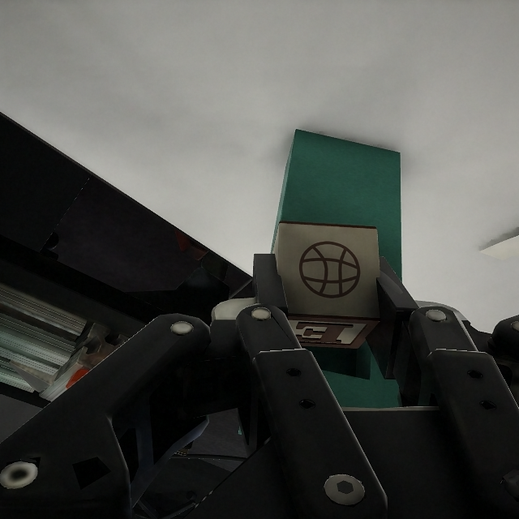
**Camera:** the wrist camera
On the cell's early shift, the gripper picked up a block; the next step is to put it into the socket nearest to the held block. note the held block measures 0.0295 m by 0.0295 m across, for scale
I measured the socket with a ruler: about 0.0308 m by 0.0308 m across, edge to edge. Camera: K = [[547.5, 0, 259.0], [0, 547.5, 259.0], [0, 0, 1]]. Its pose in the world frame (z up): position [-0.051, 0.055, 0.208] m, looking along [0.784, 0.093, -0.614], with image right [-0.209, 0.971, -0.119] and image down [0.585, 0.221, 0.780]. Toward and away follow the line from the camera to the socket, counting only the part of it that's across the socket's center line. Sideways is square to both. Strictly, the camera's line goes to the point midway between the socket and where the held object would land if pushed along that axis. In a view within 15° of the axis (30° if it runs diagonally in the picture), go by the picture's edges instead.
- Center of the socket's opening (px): [328, 331]
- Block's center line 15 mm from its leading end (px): [320, 287]
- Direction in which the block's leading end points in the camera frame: [-0.07, 0.41, 0.91]
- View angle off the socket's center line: 33.7°
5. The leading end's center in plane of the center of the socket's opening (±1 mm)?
No
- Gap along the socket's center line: 12.4 mm
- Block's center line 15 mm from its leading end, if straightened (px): [324, 278]
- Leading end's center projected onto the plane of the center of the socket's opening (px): [304, 322]
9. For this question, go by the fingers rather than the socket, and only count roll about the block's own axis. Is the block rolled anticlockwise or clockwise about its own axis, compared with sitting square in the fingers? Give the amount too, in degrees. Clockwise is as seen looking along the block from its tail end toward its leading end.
2.7° clockwise
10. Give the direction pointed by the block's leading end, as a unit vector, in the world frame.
[0.97, 0.11, -0.23]
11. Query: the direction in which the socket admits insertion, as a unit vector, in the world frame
[1.00, 0.05, 0.00]
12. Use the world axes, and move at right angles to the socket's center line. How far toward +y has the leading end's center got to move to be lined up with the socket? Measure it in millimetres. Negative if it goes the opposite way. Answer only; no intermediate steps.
8.7
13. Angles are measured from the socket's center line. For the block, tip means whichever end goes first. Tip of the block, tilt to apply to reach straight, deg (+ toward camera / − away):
13.7°
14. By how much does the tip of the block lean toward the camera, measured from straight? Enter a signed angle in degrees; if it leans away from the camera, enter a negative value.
-13.7°
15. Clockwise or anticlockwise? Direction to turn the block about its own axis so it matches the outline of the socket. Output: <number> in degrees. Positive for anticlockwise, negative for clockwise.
-8.4
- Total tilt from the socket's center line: 13.8°
